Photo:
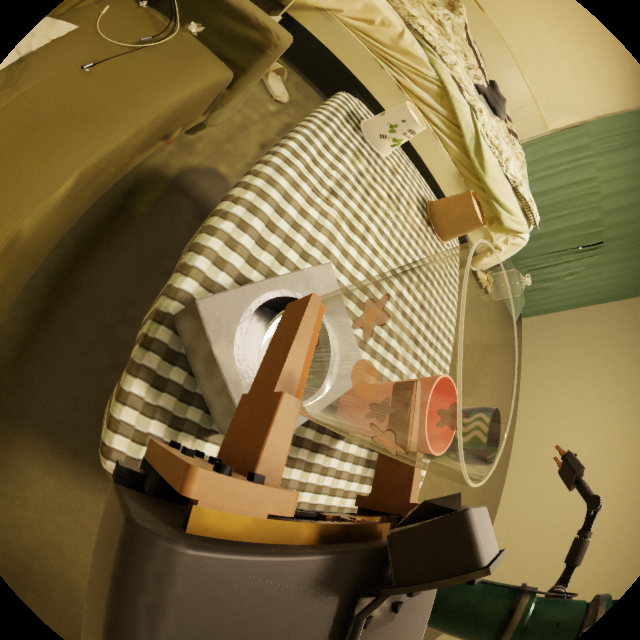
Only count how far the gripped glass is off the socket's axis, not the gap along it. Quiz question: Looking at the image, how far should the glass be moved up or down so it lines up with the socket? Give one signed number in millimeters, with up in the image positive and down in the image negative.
+4.2 mm
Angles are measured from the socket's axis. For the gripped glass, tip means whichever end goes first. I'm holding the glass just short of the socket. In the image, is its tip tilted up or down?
Up
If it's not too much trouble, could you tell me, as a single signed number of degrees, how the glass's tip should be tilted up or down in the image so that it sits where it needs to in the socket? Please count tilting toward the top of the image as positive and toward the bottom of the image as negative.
-4°
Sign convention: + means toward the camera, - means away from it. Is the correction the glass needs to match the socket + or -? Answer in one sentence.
The correction is -.
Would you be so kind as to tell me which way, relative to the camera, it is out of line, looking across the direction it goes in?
Toward the camera
